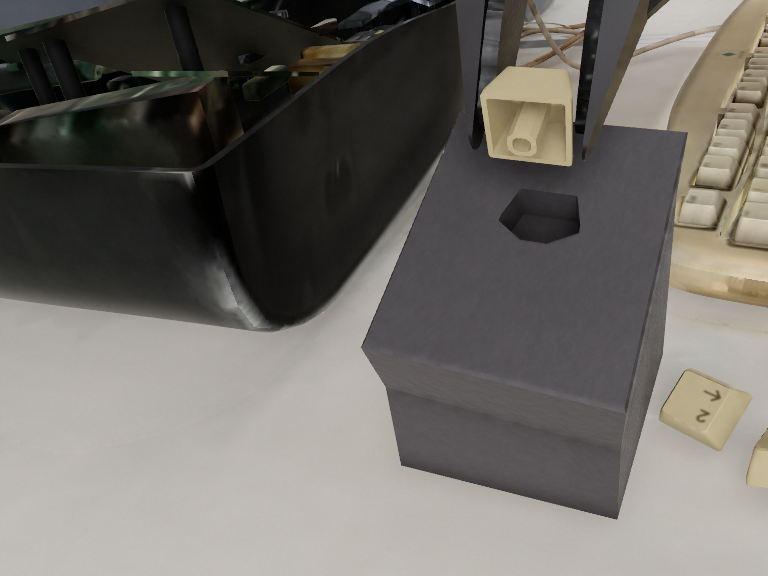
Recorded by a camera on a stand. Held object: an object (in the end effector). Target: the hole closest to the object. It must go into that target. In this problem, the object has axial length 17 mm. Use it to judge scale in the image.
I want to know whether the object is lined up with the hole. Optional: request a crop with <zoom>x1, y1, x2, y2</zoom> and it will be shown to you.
<zoom>400, 40, 680, 320</zoom>
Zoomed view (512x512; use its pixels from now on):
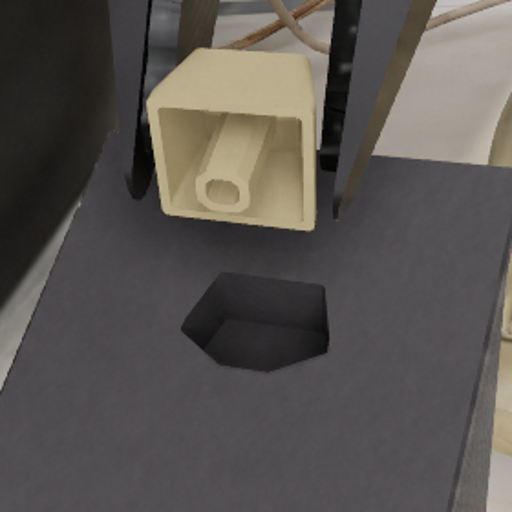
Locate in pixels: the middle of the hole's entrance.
[257, 322]
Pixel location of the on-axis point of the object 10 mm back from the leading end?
[237, 138]
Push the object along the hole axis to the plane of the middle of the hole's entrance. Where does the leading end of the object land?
[252, 317]
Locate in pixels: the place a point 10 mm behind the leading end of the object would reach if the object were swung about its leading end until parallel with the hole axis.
[236, 143]
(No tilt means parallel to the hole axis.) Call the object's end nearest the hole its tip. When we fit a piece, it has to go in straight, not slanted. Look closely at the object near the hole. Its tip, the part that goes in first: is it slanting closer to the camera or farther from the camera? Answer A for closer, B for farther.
A
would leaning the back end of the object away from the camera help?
no
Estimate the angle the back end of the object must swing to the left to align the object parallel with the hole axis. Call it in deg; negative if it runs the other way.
1
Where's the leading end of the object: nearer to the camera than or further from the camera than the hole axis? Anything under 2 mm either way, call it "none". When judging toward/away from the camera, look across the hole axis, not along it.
none
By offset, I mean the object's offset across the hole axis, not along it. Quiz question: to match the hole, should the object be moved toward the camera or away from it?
Toward it
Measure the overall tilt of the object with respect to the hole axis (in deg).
3 degrees
